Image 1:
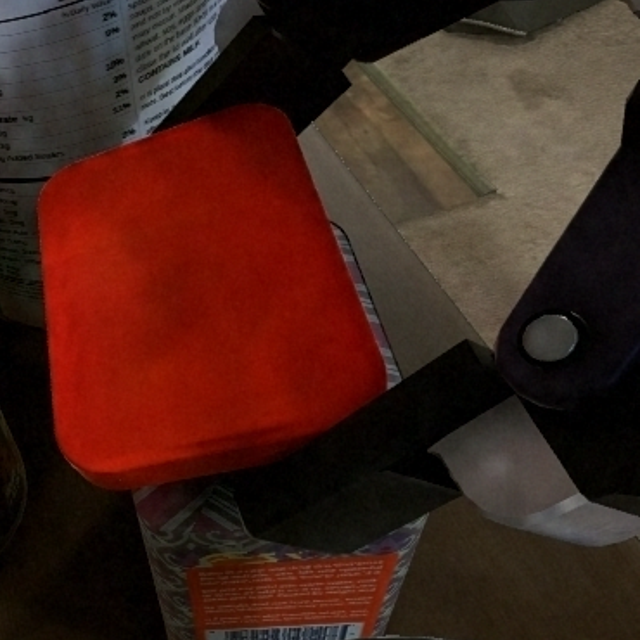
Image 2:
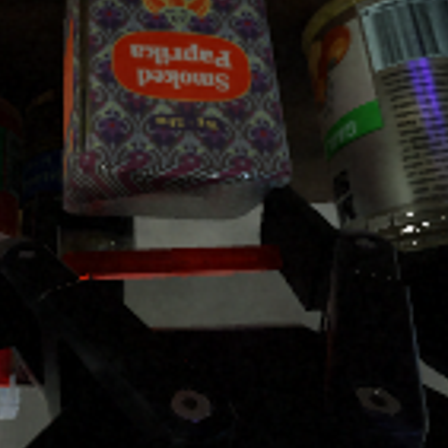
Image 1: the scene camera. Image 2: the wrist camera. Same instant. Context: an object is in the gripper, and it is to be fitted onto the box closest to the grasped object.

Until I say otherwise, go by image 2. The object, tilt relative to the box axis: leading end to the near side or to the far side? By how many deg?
10.6° to the near side
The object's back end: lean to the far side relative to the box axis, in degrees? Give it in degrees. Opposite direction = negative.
+10.6
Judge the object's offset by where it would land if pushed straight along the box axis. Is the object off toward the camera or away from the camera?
away from the camera
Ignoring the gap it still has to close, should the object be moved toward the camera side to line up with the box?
Yes
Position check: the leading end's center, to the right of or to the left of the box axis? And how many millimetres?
4.1 mm left
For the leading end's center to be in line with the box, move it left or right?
right
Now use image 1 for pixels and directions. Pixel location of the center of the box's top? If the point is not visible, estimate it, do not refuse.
(248, 355)
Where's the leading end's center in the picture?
(188, 293)
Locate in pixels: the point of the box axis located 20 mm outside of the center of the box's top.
(247, 277)
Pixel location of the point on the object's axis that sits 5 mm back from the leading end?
(181, 275)
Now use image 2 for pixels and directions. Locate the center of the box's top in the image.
(168, 194)
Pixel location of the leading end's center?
(159, 254)
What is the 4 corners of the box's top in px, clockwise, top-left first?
(74, 160), (303, 169), (240, 220), (62, 214)
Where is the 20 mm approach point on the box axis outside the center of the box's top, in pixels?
(172, 257)
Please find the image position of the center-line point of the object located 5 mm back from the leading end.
(160, 270)
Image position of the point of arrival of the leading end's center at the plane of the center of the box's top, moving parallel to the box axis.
(156, 204)
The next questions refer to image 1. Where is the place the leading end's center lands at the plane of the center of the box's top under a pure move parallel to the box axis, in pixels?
(194, 355)
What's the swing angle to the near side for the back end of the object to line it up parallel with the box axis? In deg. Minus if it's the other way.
-5.0
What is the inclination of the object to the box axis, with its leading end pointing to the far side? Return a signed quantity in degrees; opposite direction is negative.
+5.0
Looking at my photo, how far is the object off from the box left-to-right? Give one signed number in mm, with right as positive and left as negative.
-8.9 mm
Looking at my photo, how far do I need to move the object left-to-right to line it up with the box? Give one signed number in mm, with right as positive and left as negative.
+8.9 mm
